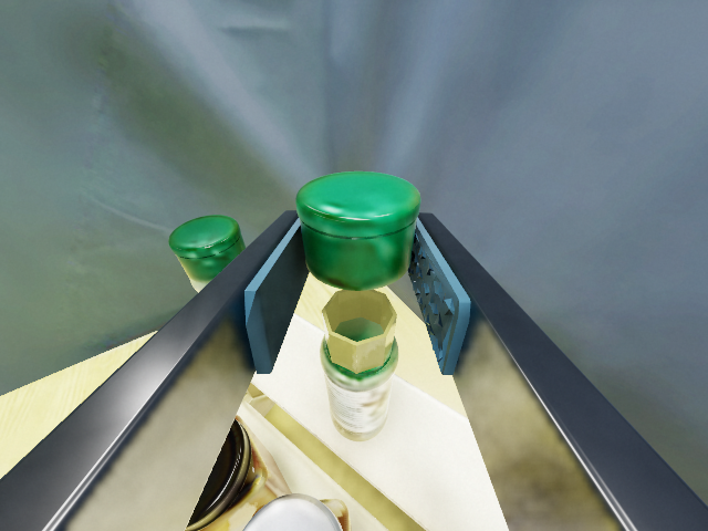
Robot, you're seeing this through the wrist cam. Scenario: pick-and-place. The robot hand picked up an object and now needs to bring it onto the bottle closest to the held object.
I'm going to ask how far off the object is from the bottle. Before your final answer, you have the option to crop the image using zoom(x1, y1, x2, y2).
zoom(250, 140, 520, 410)
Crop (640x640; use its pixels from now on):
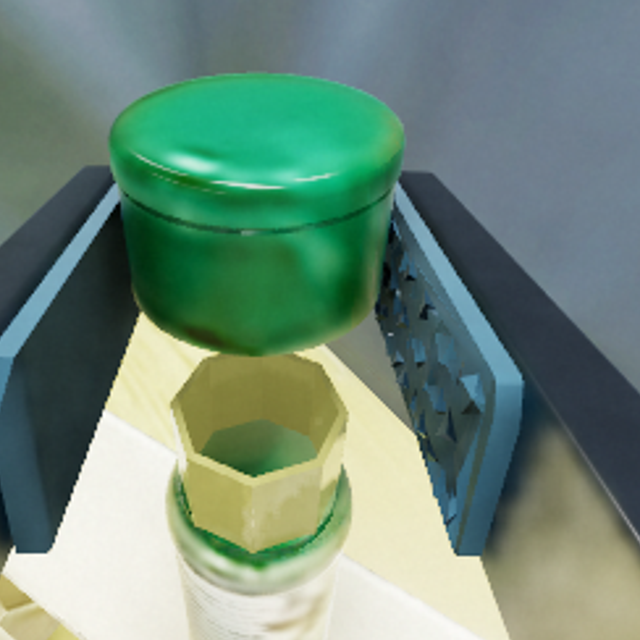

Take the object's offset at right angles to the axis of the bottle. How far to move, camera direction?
3.8 mm toward the camera.

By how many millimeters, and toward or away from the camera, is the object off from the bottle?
3.8 mm away from the camera.

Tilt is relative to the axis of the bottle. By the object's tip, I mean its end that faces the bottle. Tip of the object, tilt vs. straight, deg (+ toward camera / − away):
4°

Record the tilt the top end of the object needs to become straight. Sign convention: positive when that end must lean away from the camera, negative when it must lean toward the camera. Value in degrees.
-4°

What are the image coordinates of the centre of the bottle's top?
[258, 407]

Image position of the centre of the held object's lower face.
[255, 275]

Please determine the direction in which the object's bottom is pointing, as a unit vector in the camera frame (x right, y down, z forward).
[0.01, 0.79, 0.61]

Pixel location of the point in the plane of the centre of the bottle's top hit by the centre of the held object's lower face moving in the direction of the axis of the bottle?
[256, 389]
